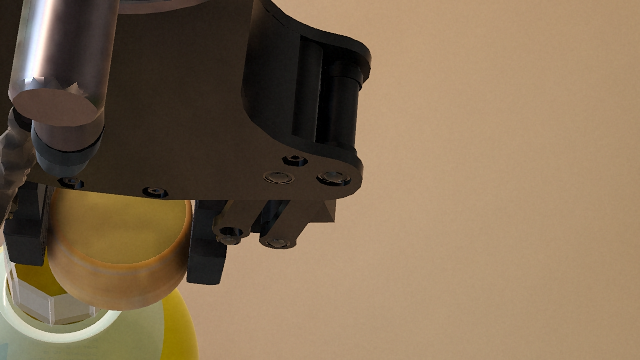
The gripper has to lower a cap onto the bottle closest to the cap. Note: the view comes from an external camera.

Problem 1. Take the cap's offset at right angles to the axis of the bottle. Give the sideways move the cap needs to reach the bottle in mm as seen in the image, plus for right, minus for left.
-12.8 mm
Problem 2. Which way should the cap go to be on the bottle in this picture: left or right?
left
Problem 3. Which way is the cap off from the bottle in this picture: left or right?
right
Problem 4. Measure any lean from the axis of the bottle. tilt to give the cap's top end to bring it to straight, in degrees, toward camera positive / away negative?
+5°
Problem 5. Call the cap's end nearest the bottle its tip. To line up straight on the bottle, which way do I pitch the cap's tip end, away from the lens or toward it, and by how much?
Away from the lens, 5°
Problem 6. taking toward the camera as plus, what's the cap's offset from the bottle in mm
+4.1 mm
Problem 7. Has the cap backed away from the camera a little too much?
No
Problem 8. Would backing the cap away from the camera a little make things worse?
No
